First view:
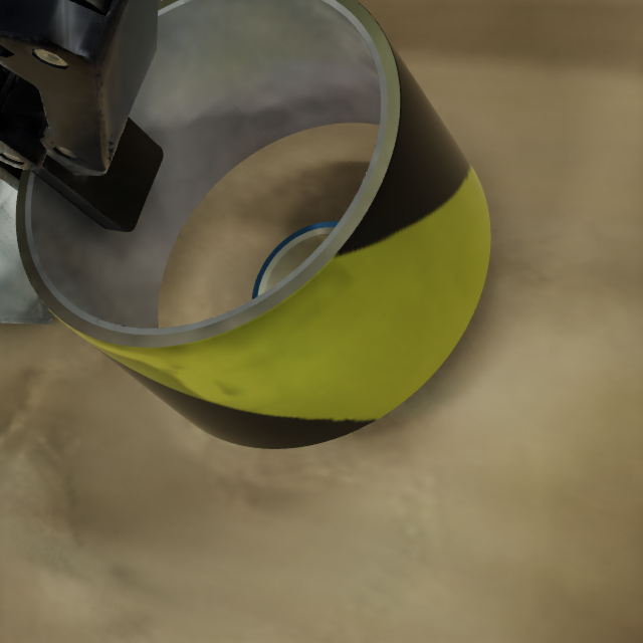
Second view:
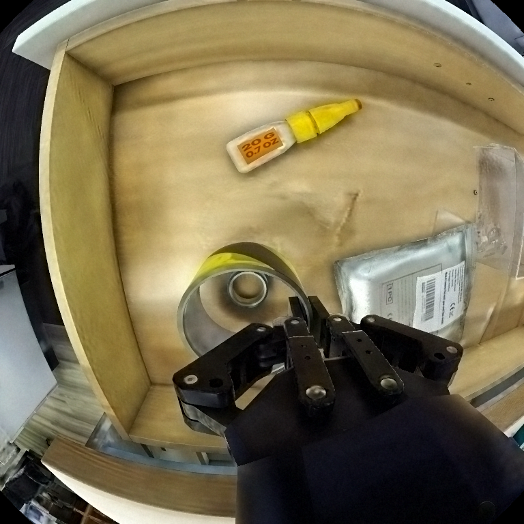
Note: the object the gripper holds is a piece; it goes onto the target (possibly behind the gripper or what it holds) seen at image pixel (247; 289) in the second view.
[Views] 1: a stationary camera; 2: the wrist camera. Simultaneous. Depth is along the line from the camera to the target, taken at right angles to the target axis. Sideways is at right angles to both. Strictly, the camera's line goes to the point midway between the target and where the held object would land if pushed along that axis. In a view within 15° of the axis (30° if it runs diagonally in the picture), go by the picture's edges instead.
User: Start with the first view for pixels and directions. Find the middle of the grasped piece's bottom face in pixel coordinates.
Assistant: (309, 270)

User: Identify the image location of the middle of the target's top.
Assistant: (317, 288)

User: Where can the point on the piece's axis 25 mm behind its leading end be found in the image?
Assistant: (259, 217)

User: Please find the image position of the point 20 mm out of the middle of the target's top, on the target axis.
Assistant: (277, 251)

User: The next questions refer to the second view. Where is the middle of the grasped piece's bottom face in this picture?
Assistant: (247, 294)

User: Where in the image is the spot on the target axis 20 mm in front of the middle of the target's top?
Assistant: (246, 299)

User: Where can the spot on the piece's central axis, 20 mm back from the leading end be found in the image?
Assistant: (246, 305)

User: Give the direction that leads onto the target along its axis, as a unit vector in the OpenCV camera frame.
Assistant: [-0.03, -0.25, 0.97]

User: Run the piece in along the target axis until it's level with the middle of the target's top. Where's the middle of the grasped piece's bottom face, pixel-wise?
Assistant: (247, 291)

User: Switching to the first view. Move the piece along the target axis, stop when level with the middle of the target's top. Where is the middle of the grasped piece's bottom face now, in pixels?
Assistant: (321, 282)

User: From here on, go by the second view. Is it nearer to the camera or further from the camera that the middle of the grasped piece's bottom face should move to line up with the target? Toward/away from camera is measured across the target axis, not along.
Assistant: Nearer

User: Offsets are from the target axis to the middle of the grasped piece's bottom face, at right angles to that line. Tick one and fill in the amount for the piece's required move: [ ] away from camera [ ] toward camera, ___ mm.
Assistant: Toward camera, 1.8 mm

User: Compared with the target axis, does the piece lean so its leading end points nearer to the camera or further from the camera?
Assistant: Nearer
